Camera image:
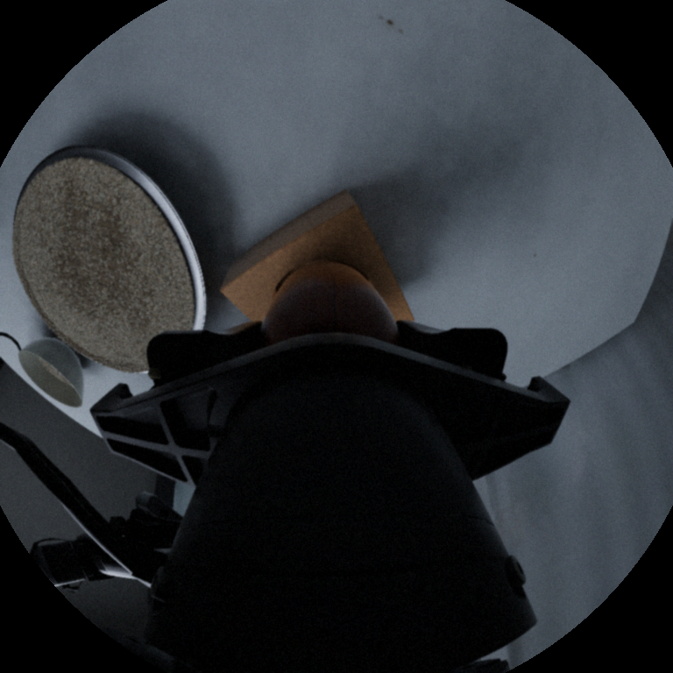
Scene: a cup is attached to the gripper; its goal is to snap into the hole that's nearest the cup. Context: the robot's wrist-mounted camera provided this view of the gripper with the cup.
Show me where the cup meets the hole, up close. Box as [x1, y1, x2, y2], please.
[220, 150, 430, 360]
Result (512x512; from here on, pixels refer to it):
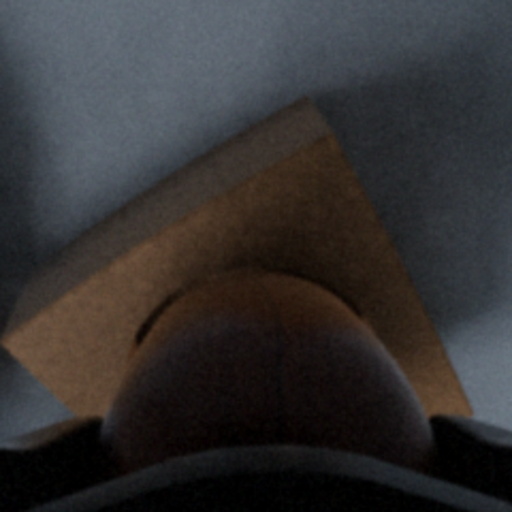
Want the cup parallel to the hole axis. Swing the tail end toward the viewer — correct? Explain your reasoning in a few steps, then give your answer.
Leading end at (256, 376)
20 mm back along its center line: (260, 420)
If it were straight, that would be at (261, 425)
The difference has a component of 4.6 px toward the viewer
At about 3.0 px/mm, that's 4.6 / 3.0 = 1.5 mm
Its tail end leans asin(1.5 / 20) = 4° that way, so its leading end points away from the viewer
=> No
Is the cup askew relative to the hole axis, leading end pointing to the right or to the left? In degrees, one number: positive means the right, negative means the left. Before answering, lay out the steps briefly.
Leading end at (256, 376)
20 mm back along its center line: (260, 420)
If it were straight, that would be at (261, 425)
The difference has a component of 0.9 px to the left
At about 4.02 px/mm, that's 0.9 / 4.02 = 0.2 mm
Its tail end leans asin(0.2 / 20) = 1° that way, so its leading end points to the right
=> 1
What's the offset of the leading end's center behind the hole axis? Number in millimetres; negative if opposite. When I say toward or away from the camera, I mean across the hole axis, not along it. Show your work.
Leading end at (256, 376), hole at (254, 381)
Gap along the axis ≈ 8.4 mm
Pushed straight in, it lands at (254, 358)
Its miss has a component of 22.1 px toward the viewer
Scale that way ≈ 2.77 px/mm
Offset = 22.1 / 2.77 = 8.0 mm
=> -8.0
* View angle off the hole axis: 38°
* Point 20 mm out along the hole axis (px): (259, 426)
